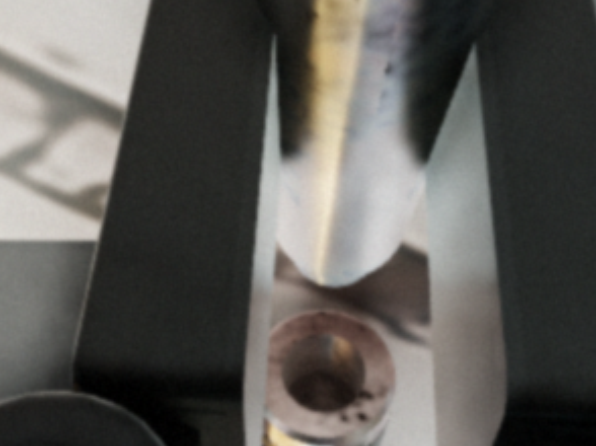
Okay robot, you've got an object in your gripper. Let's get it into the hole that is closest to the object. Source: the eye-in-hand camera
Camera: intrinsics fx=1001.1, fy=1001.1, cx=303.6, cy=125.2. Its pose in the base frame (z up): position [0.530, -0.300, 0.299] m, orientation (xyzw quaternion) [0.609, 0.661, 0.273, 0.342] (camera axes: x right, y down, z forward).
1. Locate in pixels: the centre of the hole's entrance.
(323, 372)

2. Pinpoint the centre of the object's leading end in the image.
(334, 242)

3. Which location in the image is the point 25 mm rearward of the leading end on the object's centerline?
(344, 179)

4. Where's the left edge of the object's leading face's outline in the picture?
(289, 238)

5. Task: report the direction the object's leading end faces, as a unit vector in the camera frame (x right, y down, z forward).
[-0.01, 0.36, 0.93]

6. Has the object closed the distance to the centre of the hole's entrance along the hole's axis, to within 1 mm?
No

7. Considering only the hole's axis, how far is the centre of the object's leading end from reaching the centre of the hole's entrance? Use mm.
34.5 mm

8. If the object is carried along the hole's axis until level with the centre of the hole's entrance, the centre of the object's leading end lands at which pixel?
(323, 362)

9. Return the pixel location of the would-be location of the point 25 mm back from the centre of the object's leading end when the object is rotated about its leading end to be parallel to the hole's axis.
(345, 116)

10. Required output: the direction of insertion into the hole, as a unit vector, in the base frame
[1.00, 0.00, 0.00]

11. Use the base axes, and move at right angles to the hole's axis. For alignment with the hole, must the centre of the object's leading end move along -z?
No

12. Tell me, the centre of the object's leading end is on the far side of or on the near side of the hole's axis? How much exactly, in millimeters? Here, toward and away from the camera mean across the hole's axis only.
1.5 mm to the far side

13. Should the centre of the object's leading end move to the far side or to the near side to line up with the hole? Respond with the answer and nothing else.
Near side

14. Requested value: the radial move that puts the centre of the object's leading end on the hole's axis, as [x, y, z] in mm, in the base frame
[0.0, 0.2, 1.5]

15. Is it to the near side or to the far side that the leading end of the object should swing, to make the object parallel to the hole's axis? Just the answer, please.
Near side

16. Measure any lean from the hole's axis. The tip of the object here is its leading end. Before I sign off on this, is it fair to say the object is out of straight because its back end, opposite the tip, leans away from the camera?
No
